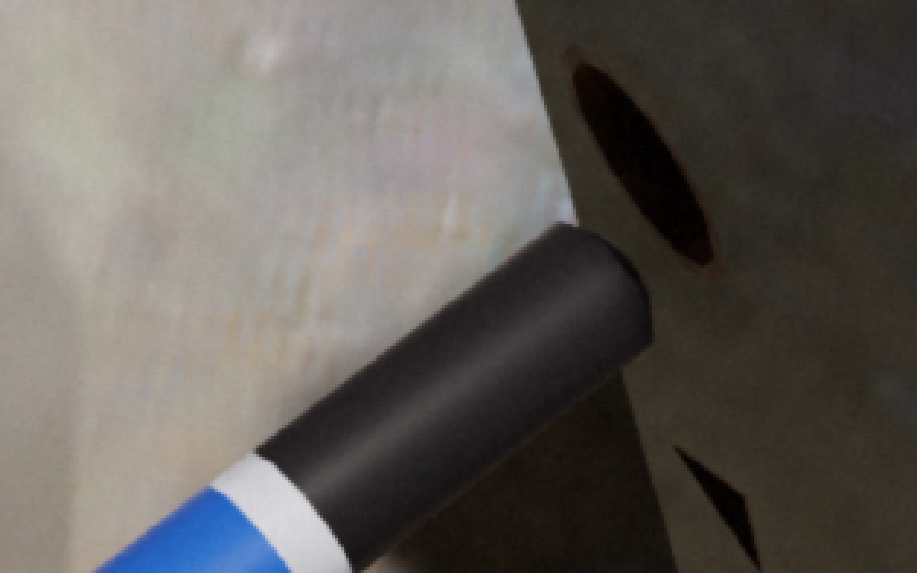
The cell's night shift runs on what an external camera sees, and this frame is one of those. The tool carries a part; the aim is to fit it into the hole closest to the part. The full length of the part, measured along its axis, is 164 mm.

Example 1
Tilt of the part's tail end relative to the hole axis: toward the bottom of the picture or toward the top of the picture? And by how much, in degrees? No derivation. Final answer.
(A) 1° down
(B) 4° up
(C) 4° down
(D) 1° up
C

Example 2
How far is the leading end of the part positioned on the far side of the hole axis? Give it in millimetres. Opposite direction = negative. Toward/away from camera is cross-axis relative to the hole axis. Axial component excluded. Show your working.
Leading end at (625, 268), hole at (642, 165)
Gap along the axis ≈ 2.8 mm
Pushed straight in, it lands at (671, 237)
Its miss has a component of 15.0 px further from the camera
Scale that way ≈ 5.16 px/mm
Offset = 15.0 / 5.16 = 2.9 mm
=> +2.9

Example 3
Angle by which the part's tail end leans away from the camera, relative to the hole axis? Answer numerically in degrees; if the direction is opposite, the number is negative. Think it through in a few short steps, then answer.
If it were straight, the part would be seen about 77° from end-on
It's seen about 70° from end-on
Its tail end leans 77 - 70 = 7° nearer to the camera, so its leading end points further from the camera
=> -7

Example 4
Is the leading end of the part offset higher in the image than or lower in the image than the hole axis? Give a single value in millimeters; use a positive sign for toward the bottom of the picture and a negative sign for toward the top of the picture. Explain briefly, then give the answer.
Leading end at (625, 268), hole at (642, 165)
Gap along the axis ≈ 2.8 mm
Pushed straight in, it lands at (671, 237)
Its miss has a component of 76.1 px toward the bottom of the picture
Scale that way ≈ 21.24 px/mm
Offset = 76.1 / 21.24 = 3.6 mm
=> +3.6

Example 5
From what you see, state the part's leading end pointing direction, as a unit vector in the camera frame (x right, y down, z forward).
[0.72, -0.62, 0.31]

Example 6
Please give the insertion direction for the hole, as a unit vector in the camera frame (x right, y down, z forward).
[0.80, -0.57, 0.20]

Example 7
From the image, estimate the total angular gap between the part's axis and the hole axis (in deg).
8
